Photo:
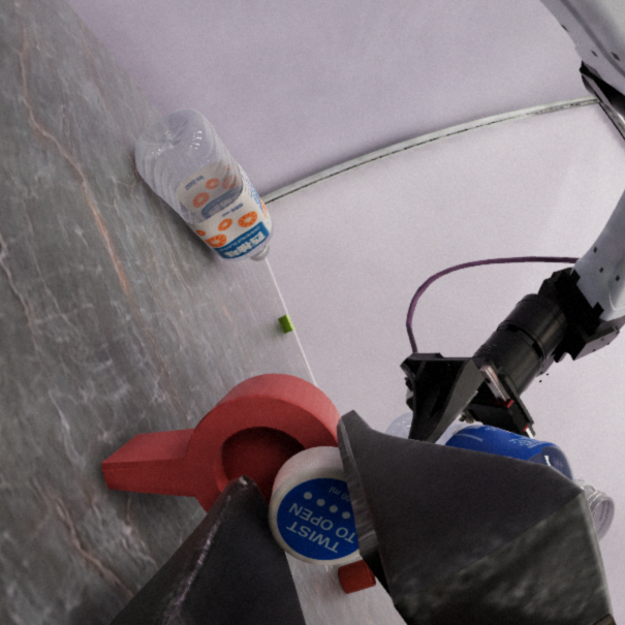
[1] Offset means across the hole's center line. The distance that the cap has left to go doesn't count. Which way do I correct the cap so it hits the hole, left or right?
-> left
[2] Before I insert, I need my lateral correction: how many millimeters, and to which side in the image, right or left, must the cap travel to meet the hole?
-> 19 mm, left
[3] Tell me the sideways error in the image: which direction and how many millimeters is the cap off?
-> Right, 19 mm
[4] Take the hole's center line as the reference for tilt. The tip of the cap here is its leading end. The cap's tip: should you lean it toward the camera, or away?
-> toward
